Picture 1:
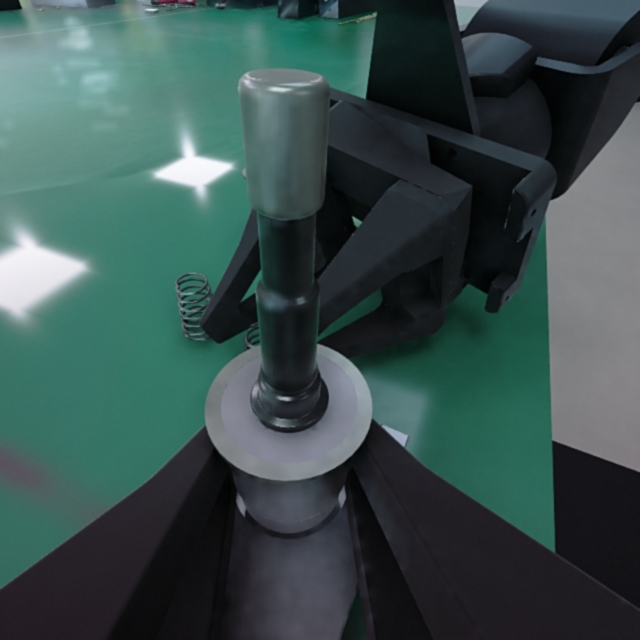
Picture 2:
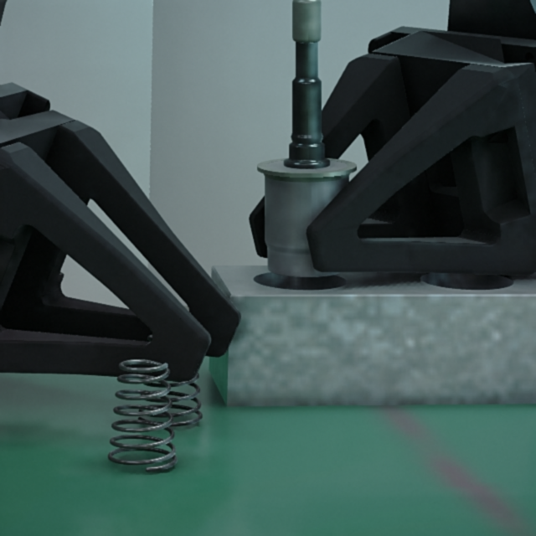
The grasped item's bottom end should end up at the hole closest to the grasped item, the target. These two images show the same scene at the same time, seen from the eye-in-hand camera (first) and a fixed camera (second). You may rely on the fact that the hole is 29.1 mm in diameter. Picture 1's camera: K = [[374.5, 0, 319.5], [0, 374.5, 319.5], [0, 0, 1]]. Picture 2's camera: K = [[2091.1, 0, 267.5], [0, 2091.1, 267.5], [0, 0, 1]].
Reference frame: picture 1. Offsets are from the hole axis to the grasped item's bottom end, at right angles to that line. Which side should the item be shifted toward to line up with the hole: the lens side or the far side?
the far side
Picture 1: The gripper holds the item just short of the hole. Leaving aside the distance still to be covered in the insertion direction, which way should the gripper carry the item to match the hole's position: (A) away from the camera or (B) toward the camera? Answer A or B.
A
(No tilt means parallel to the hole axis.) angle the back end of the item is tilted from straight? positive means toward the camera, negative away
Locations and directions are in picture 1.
-2°
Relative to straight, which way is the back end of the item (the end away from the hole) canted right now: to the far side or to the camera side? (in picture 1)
Far side
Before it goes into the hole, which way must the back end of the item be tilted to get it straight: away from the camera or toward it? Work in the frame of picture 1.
The back end must be tilted 2° toward the camera.
